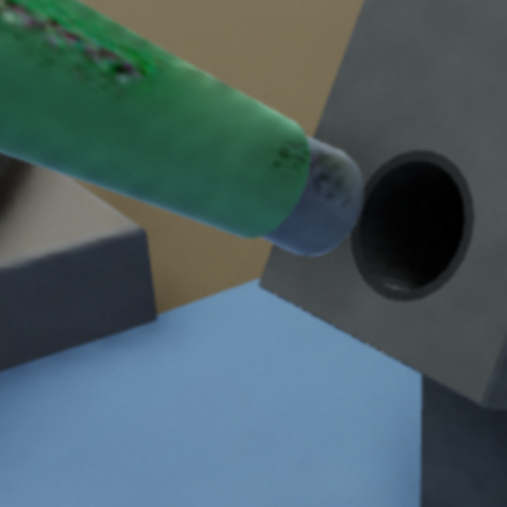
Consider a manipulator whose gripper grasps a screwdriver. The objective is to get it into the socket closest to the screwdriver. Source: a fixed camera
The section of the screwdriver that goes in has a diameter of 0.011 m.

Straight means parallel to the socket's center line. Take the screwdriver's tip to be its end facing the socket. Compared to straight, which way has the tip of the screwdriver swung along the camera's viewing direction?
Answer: Toward the camera
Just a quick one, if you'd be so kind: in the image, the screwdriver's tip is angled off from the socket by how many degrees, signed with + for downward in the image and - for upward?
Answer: +6°
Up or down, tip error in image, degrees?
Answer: Down 6°
